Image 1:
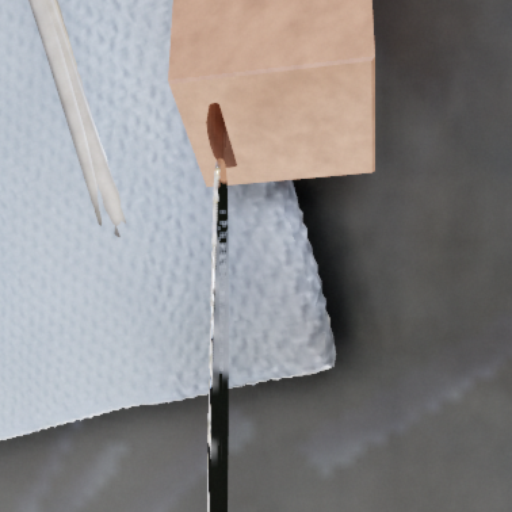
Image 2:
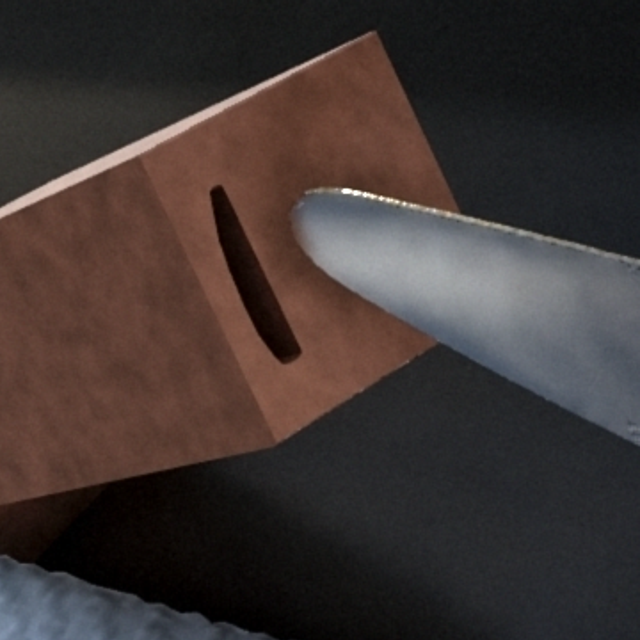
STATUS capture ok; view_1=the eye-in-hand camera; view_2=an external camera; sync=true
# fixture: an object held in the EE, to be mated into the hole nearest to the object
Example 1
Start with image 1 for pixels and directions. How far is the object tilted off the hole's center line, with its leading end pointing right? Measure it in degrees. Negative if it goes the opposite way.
-0.9

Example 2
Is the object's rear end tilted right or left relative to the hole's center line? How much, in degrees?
0.9° right

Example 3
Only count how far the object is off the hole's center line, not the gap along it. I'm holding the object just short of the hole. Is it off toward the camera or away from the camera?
It's off toward the camera.

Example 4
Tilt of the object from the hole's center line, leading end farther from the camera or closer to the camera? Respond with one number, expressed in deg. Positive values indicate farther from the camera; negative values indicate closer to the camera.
-31.3
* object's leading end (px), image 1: (220, 158)
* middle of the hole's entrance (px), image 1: (218, 137)
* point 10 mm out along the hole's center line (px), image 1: (216, 184)
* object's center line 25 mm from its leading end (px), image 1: (218, 301)
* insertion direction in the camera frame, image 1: [0.03, -0.94, 0.33]
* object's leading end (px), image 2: (290, 215)
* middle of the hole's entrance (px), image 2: (248, 277)
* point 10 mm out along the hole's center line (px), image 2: (316, 254)
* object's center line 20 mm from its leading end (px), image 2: (455, 284)
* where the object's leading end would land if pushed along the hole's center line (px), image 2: (240, 233)
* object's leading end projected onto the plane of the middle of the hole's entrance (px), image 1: (221, 122)

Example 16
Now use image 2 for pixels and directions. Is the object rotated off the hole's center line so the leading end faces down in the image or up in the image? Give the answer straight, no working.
up

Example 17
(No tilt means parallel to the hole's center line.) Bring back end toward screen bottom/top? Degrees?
Toward screen top, 31.3°
